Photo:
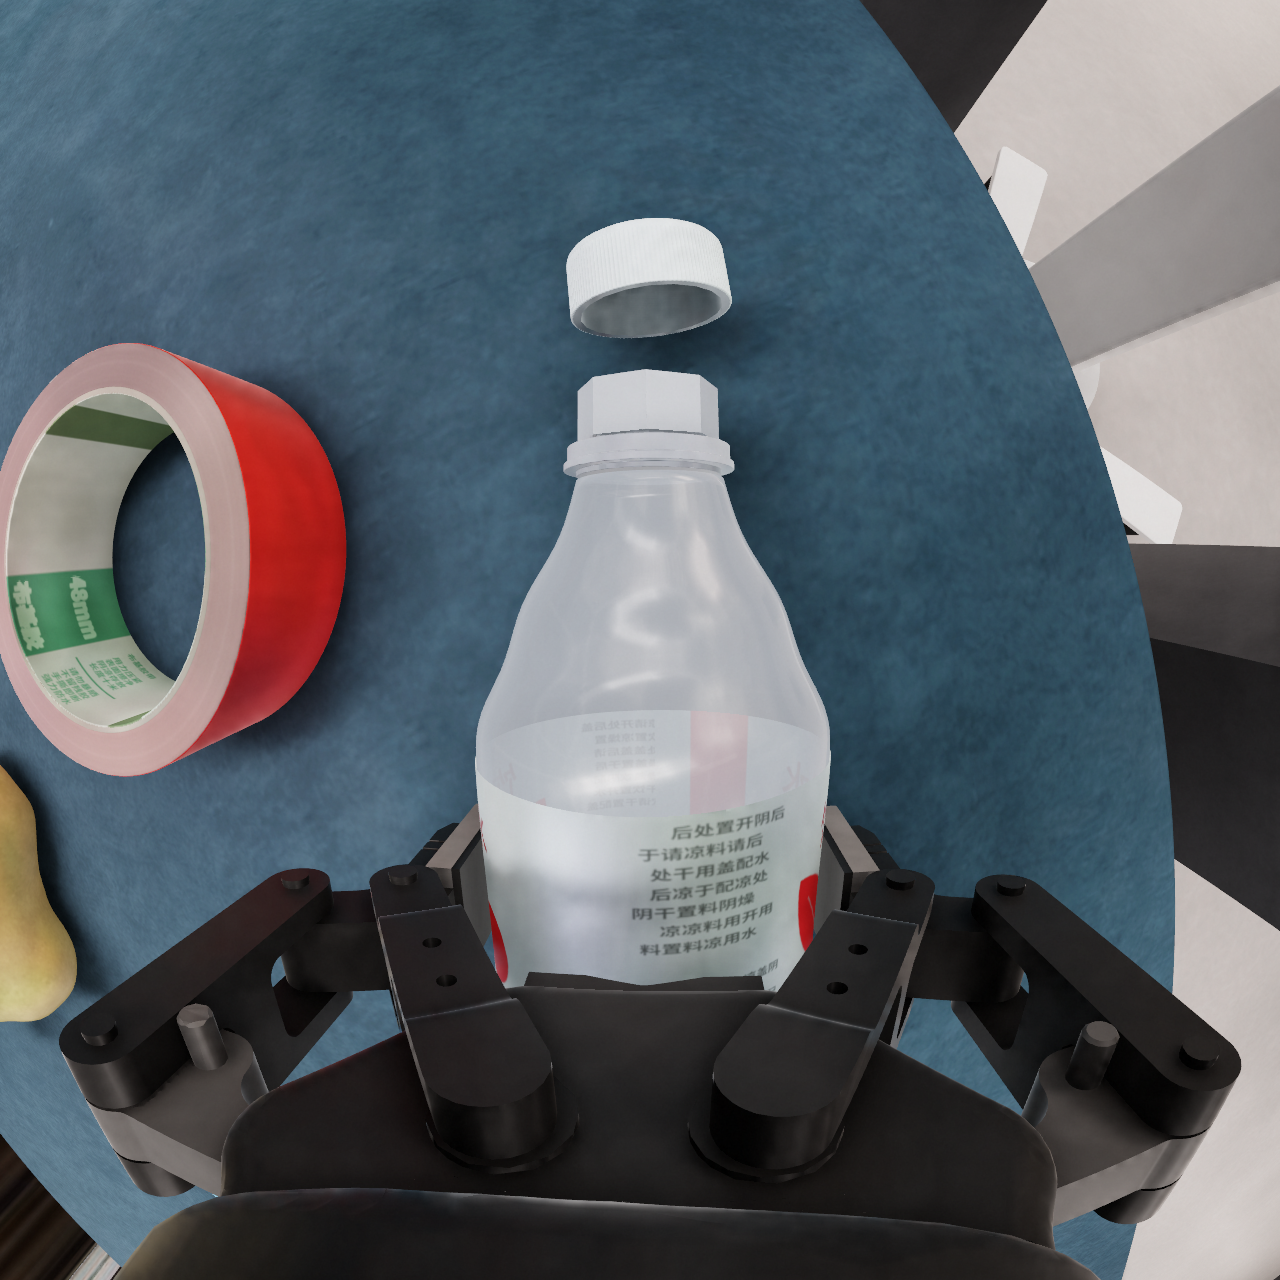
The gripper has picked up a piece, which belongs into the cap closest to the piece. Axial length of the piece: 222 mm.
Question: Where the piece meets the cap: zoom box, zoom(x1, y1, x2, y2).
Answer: zoom(240, 200, 940, 900)
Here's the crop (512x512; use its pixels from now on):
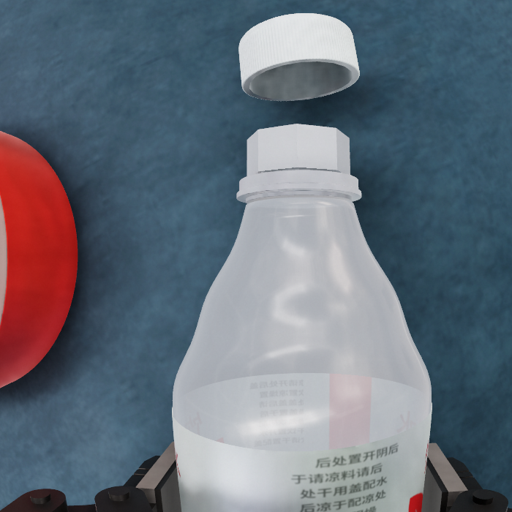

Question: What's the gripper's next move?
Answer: Tilt the piece's rear end 5.9° to the right, pivoting on its leading end. Shift the piece 2.7 mm to the right and 1.9 mm further from the camera. Then slide it straight in.

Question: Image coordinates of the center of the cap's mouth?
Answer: (301, 81)

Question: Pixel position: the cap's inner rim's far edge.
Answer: (302, 97)

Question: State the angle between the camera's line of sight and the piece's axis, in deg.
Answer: 75.2°

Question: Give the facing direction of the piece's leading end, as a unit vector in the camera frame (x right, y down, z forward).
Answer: [-0.01, -0.99, -0.12]

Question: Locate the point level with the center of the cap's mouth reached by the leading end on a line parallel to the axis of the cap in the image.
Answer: (290, 80)

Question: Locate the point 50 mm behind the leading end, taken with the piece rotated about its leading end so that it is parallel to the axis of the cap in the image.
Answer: (320, 328)

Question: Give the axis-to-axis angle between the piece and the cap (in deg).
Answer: 5.9°
